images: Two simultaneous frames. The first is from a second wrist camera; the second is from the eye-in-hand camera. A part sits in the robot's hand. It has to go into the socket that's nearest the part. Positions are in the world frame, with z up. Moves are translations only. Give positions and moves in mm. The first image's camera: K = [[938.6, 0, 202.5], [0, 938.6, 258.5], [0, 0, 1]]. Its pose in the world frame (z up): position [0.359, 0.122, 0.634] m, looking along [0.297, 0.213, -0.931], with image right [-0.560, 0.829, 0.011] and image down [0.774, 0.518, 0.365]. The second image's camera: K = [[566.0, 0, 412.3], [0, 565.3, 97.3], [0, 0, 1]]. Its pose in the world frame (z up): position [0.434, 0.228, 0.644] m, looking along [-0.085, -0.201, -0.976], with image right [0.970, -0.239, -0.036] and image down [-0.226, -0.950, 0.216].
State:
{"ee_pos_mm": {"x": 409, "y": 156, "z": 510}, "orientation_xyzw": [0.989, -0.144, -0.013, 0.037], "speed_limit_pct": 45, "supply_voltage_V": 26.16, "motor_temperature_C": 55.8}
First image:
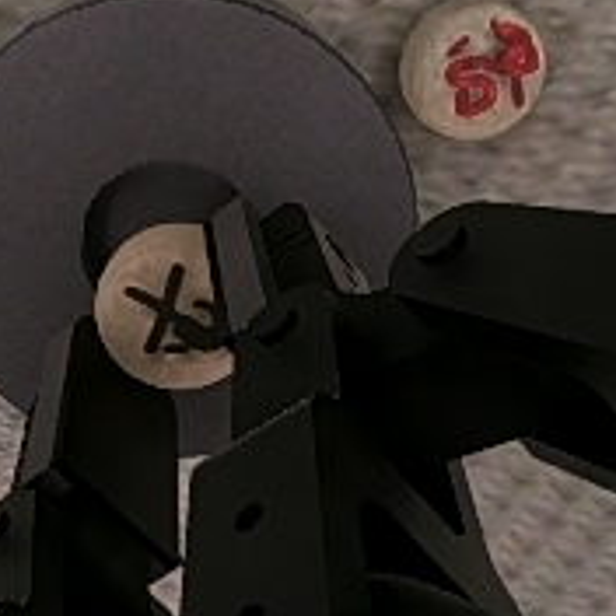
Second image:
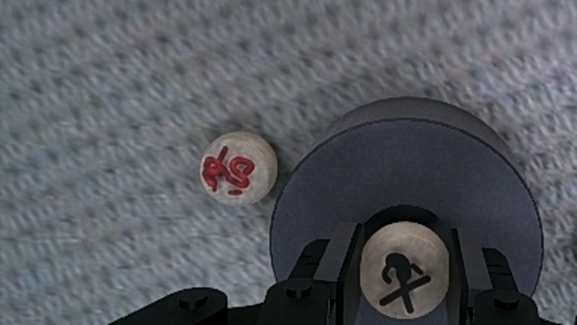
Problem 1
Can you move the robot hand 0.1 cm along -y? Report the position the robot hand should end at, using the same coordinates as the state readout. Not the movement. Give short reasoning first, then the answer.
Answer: Now at {"x": 409, "y": 156, "z": 510}
Move by {"x": 0, "y": -1, "z": 0}
x: 409 + 0 = 409
y: 156 - 1 = 155
z: 510 + 0 = 510
=> {"x": 409, "y": 155, "z": 510}

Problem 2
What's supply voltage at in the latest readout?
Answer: 26.16 V
